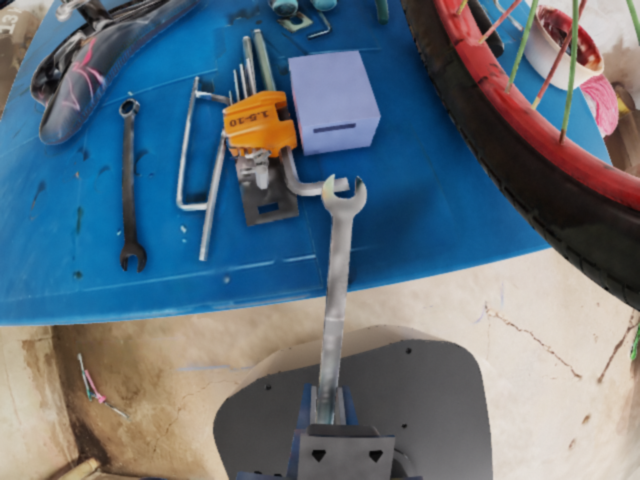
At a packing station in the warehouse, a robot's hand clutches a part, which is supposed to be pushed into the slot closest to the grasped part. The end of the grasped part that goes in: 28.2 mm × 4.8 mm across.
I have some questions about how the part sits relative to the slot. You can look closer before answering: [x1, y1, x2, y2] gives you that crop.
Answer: [210, 30, 510, 330]
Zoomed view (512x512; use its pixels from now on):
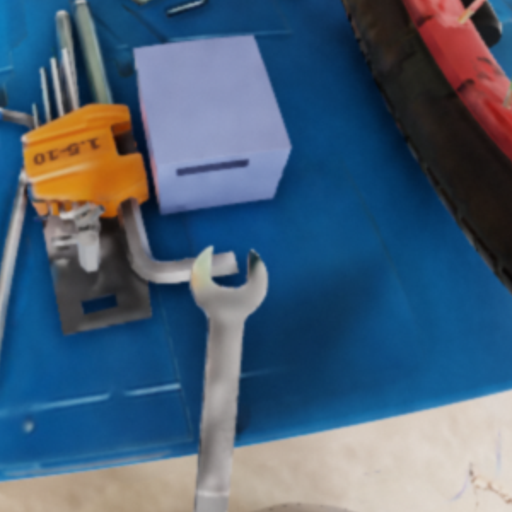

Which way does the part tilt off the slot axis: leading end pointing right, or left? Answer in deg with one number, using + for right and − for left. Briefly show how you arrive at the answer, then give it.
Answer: Leading end at [231, 248]
50 mm back along its center line: [221, 385]
If it were straight, that would be at [259, 382]
The difference has a component of 38.6 px left
At about 2.85 px/mm, that's 38.6 / 2.85 = 13.5 mm
Its rear end leans asin(13.5 / 50) = 16° that way, so its leading end points right
Final answer: +16

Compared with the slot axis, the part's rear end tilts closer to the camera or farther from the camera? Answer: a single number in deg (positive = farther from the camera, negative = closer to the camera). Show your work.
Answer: If it were straight, the part would be seen about 70° from end-on
It's seen about 73° from end-on
Its rear end leans 73 - 70 = 3° farther from the camera, so its leading end points closer to the camera
Final answer: +3

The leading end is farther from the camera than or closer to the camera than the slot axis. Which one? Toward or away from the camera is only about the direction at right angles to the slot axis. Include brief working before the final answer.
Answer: Leading end at [231, 248], slot at [212, 167]
Gap along the axis ≈ 36.4 mm
Pushed straight in, it lands at [211, 164]
Its miss has a component of 2.9 px closer to the camera
Scale that way ≈ 1.23 px/mm
Offset = 2.9 / 1.23 = 2.4 mm
Final answer: Closer

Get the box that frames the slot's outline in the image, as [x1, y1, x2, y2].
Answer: [175, 158, 249, 176]

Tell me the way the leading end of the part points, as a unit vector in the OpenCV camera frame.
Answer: [0.08, -0.99, 0.08]

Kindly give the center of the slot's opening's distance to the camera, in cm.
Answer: 21.0 cm
